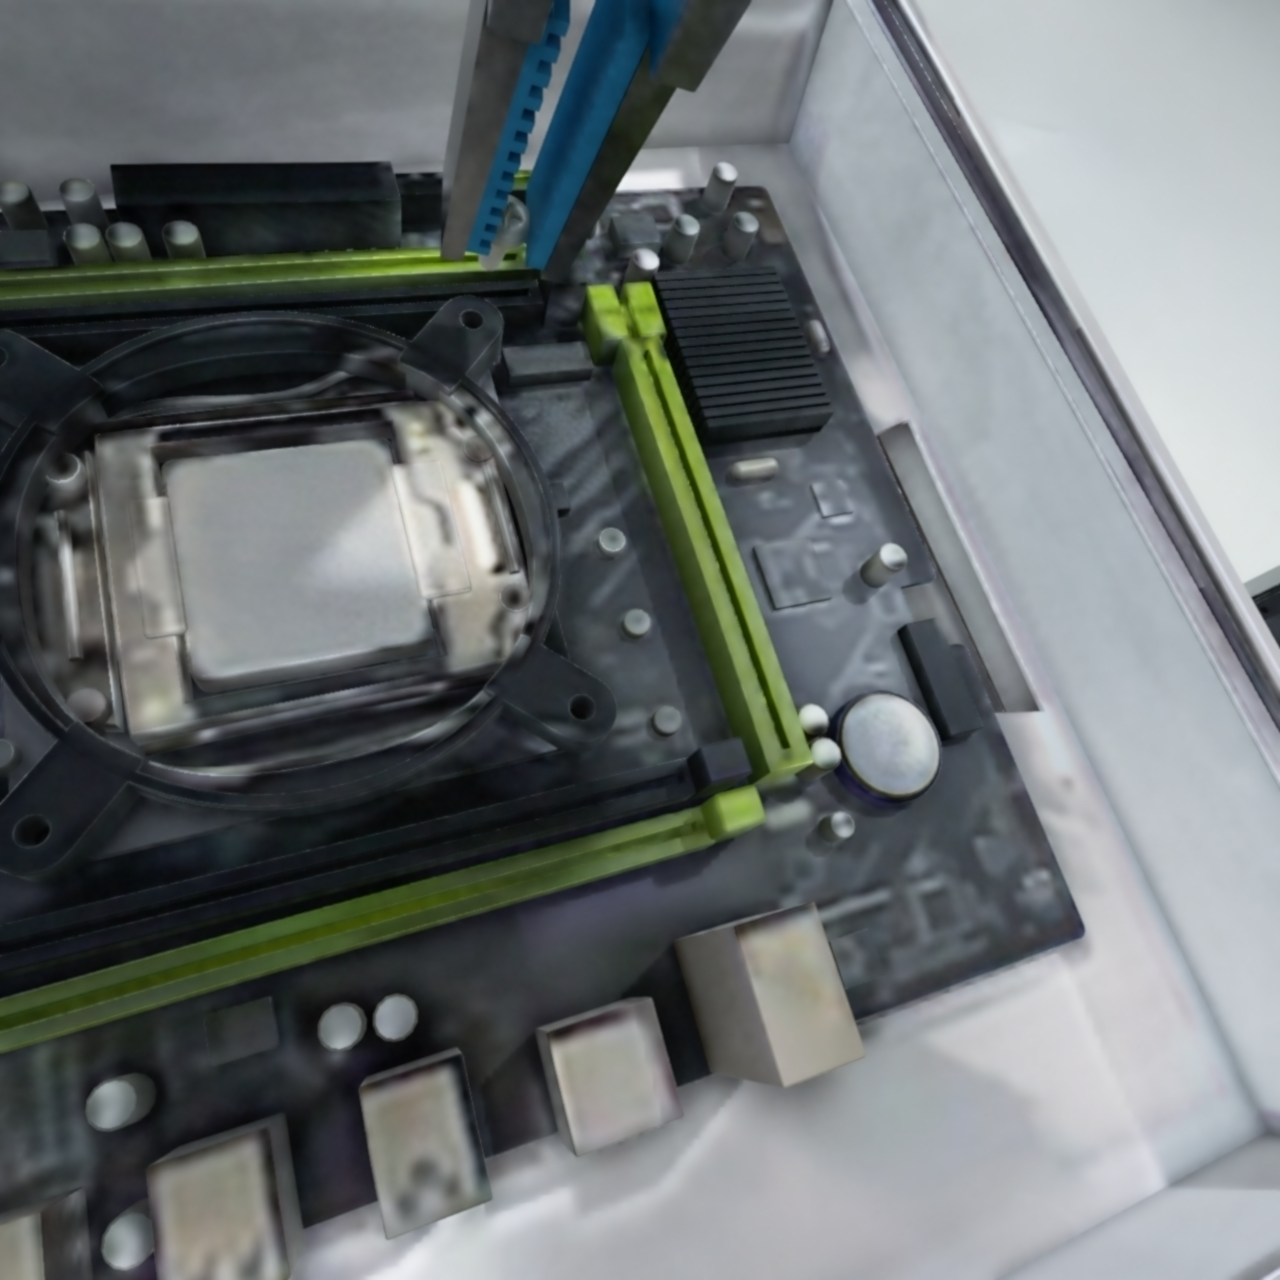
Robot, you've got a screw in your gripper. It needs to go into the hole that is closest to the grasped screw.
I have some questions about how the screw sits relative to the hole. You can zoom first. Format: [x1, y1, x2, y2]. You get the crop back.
[350, 130, 580, 360]
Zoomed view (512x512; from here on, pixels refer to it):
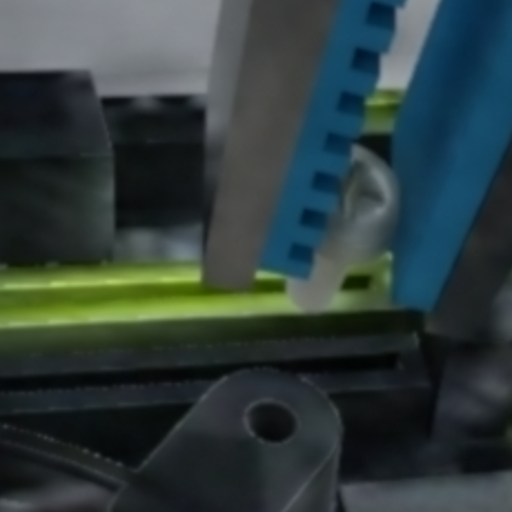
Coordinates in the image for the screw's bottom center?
(309, 292)
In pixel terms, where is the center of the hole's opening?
(271, 421)
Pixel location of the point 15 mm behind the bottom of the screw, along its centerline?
(351, 191)
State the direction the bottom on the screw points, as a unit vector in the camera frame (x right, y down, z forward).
[-0.36, 0.10, 0.93]
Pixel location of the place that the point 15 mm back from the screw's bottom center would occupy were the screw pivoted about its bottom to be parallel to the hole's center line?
(325, 139)
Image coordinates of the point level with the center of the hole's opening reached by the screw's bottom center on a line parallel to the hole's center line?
(297, 402)
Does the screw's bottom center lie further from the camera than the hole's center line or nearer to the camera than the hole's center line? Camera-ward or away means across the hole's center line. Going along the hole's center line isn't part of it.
further
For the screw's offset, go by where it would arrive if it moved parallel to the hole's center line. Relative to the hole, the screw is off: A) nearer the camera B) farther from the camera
B
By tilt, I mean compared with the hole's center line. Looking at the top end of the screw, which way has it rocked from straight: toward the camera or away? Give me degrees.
Toward the camera, 15°
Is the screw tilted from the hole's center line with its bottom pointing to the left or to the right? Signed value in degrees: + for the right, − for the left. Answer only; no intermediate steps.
-8
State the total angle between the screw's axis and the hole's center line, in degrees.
17°
